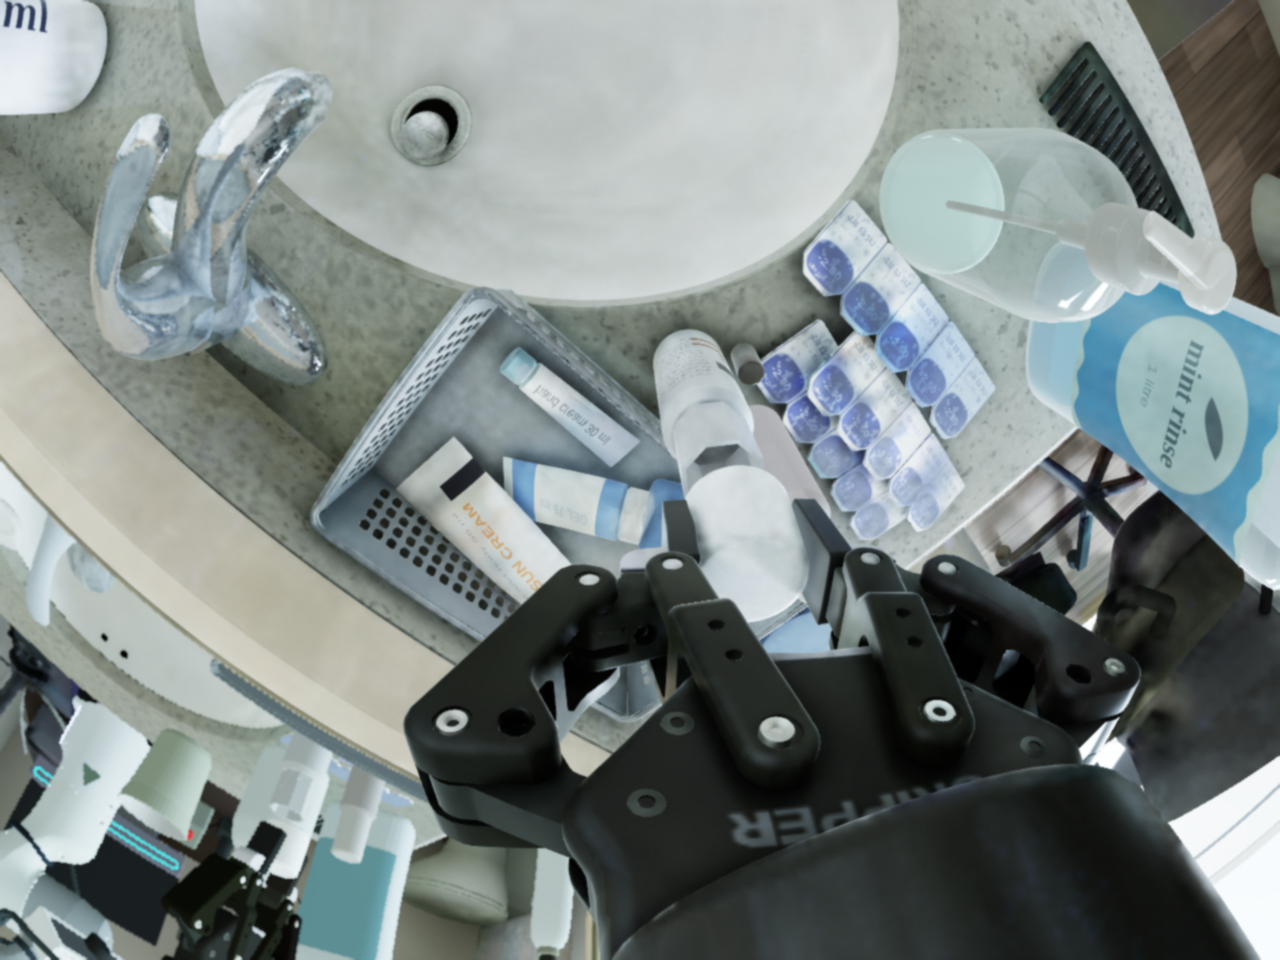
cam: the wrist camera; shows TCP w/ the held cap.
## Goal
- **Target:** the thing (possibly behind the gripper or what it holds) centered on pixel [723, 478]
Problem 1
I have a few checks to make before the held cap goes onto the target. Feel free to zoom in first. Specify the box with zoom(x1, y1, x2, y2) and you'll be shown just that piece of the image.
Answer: zoom(620, 390, 850, 620)
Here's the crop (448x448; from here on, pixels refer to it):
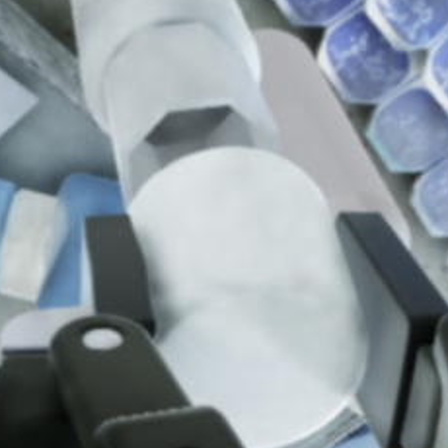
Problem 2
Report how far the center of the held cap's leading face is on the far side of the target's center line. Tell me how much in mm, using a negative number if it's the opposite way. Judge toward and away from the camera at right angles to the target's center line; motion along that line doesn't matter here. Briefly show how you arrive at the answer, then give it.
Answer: Leading end at (224, 234), target at (202, 171)
Gap along the axis ≈ 12.2 mm
Pushed straight on, it lands at (211, 195)
Its miss has a component of 25.3 px further from the camera
Scale that way ≈ 5.02 px/mm
Offset = 25.3 / 5.02 = 5.0 mm
Answer: +5.0
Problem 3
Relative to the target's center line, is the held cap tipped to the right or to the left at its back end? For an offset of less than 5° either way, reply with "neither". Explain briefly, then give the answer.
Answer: Leading end at (224, 234)
30 mm back along its center line: (252, 354)
If it were straight, that would be at (260, 352)
The difference has a component of 8.2 px to the left
At about 7.17 px/mm, that's 8.2 / 7.17 = 1.1 mm
Its back end leans asin(1.1 / 30) = 2° that way, so its leading end points to the right
Answer: neither
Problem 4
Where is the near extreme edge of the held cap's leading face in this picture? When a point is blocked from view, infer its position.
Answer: (196, 147)
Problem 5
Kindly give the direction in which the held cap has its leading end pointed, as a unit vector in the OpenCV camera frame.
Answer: [0.00, -0.51, 0.86]
